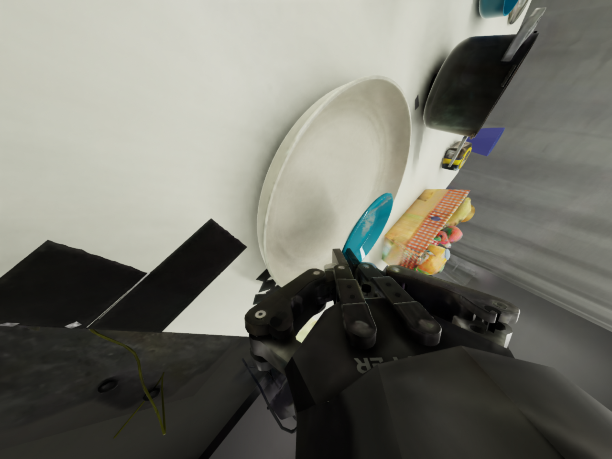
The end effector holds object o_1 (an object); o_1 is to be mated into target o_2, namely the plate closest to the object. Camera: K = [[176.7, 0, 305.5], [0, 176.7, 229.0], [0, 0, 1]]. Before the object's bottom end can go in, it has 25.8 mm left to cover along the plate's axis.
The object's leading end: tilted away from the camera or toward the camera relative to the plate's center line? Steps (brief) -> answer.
If it were straight, the object would be seen about 68° from end-on
It's seen about 73° from end-on
Its rear end leans 73 - 68 = 5° away from the camera, so its leading end points toward the camera
Final answer: toward

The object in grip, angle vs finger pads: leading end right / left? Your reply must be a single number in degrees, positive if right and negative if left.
-43
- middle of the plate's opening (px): [353, 209]
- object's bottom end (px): [359, 231]
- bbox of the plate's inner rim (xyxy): [266, 78, 410, 291]
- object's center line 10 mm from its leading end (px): [367, 236]
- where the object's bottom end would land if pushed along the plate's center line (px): [341, 221]
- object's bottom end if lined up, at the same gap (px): [372, 218]
